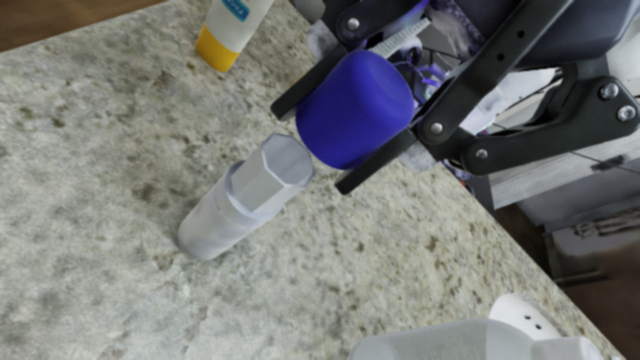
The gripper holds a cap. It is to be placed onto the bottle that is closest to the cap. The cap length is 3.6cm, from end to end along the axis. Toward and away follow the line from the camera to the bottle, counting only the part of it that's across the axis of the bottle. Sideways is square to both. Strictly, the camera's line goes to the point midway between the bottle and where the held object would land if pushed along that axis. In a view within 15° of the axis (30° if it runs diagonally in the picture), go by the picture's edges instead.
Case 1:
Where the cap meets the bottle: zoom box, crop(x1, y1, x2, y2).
crop(210, 40, 440, 270)
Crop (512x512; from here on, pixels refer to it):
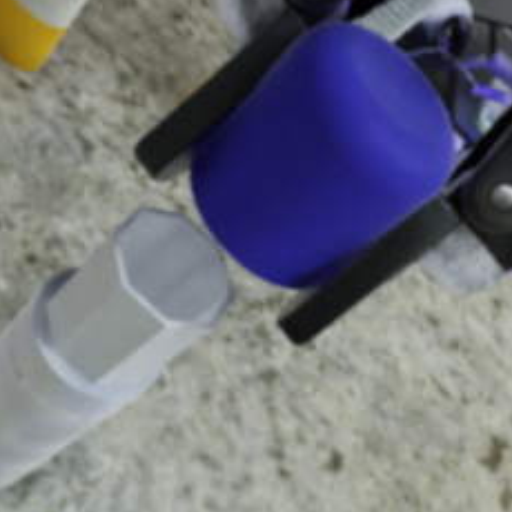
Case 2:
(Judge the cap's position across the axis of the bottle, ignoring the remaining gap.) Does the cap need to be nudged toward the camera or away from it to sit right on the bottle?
Toward it
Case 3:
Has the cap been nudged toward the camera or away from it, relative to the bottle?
Away from it
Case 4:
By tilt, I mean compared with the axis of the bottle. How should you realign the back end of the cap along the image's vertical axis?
Tilt it down
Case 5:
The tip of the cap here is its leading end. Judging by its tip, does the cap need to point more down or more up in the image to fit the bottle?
up
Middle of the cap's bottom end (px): [266, 209]
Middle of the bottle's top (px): [176, 265]
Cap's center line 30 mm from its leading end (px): [374, 112]
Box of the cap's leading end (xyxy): [190, 135, 334, 289]
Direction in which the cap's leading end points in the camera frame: [-0.59, 0.45, 0.67]
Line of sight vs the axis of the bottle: 46°
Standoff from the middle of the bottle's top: 21.3 mm
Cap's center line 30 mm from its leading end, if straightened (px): [377, 116]
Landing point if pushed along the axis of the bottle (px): [205, 260]
